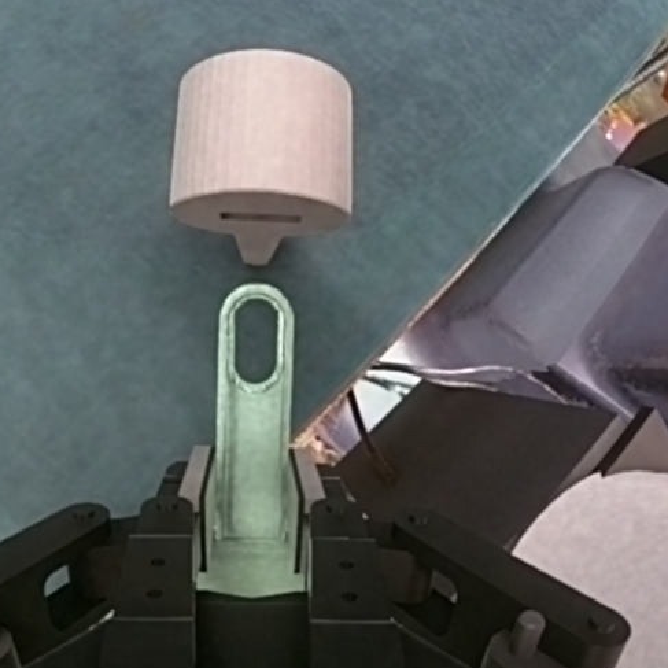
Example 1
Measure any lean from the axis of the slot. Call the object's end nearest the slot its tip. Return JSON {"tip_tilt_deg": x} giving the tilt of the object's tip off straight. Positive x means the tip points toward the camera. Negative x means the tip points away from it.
{"tip_tilt_deg": 10}
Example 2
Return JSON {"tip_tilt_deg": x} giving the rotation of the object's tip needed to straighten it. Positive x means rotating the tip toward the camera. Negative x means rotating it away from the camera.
{"tip_tilt_deg": -10}
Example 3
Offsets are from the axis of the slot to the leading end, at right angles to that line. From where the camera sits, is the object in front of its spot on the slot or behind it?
behind
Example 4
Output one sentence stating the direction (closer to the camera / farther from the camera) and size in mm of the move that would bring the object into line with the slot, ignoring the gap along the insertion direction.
Move it 6.0 mm closer to the camera.
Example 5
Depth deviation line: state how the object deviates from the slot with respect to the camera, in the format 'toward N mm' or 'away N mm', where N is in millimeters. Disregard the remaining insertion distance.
away 6.0 mm
